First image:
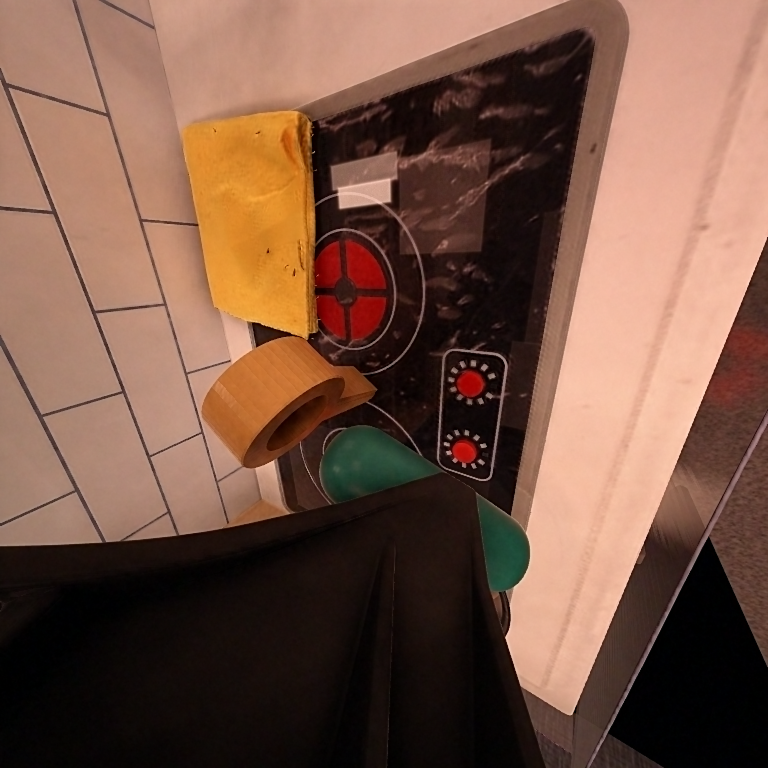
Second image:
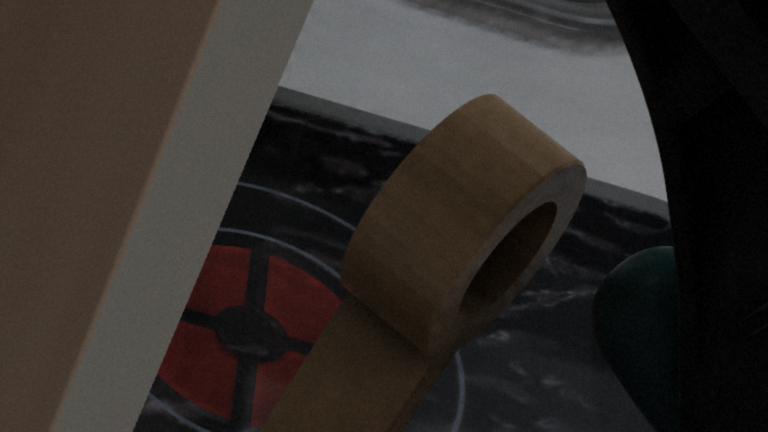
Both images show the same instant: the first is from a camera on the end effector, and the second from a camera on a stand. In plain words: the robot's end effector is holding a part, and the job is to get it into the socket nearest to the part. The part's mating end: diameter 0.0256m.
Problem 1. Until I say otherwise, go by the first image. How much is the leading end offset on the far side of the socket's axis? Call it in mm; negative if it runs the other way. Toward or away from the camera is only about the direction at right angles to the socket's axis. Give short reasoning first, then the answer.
The first image: leading end at [327, 445], socket at [299, 423]
The second image: leading end at [620, 263], socket at [508, 261]
Let g be the gap along the axis, d the offset away from the first image's camera, and s the offset to the right in the first image
s ≈ 1.6 mm
In the first image it looks 10.9 mm out along the axis: 0.96 g + 0.28 d = 10.9
In the second image it looks -12.3 mm across the axis (down is positive): 0.97 d + 0.23 s = -12.3
Solving: g = 15.2 mm, d = -13.1 mm
So: -13.1
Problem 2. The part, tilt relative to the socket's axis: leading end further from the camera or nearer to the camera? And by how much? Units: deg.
11° nearer
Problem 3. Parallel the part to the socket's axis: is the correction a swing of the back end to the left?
yes
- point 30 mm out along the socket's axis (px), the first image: [358, 486]
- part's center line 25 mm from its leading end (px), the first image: [396, 489]
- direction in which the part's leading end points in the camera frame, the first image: [-0.84, -0.55, -0.06]
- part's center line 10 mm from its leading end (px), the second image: [654, 307]
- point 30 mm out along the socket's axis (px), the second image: [637, 365]
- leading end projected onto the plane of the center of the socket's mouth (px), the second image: [555, 212]
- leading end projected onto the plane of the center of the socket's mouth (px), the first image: [295, 411]
